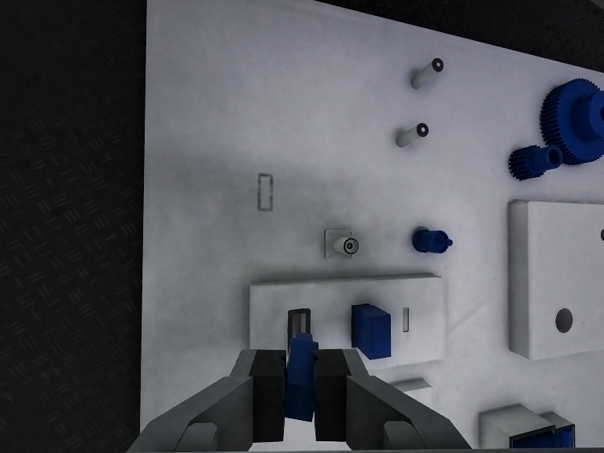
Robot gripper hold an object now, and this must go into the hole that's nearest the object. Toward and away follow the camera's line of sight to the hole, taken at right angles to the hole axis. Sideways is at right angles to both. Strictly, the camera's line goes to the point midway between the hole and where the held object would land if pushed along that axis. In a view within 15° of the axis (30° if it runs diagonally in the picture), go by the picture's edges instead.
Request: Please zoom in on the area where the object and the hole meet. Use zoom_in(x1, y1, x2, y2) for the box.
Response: zoom_in(190, 260, 370, 440)
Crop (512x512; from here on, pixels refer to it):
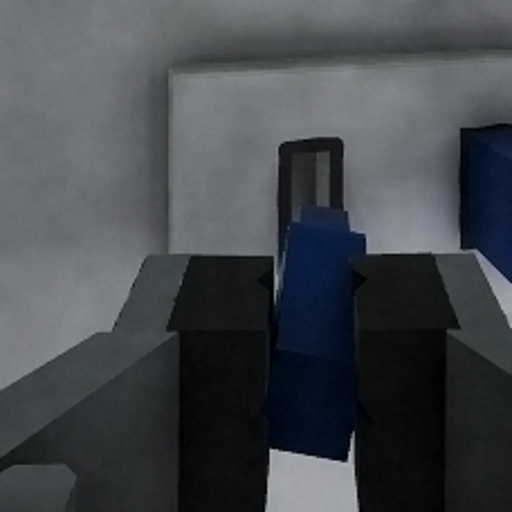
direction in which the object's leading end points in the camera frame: [0.00, 0.03, 1.00]
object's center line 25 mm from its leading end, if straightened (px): [372, 397]

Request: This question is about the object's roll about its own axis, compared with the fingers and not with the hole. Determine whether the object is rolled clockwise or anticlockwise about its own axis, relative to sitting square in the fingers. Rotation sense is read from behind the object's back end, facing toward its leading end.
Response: clockwise

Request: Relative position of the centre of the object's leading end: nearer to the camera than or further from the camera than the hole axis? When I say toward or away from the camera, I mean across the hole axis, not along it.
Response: nearer
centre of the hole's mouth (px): [310, 206]

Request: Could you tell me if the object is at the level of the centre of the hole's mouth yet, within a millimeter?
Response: no
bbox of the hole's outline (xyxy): [290, 150, 331, 262]
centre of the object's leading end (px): [312, 273]

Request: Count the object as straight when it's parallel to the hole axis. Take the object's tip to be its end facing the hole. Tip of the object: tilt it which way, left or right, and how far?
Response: 12° to the left

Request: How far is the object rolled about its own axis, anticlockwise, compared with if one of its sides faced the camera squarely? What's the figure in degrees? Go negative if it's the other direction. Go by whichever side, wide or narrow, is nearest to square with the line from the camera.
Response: -9
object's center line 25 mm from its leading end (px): [311, 399]

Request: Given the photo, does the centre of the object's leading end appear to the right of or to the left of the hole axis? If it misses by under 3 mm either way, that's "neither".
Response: left

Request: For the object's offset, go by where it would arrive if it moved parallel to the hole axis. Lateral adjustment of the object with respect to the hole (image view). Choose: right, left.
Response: Right

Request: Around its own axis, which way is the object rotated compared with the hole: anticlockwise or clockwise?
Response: clockwise

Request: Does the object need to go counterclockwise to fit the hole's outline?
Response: Yes

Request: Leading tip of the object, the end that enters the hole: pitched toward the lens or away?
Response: Away
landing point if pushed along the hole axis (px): [270, 186]
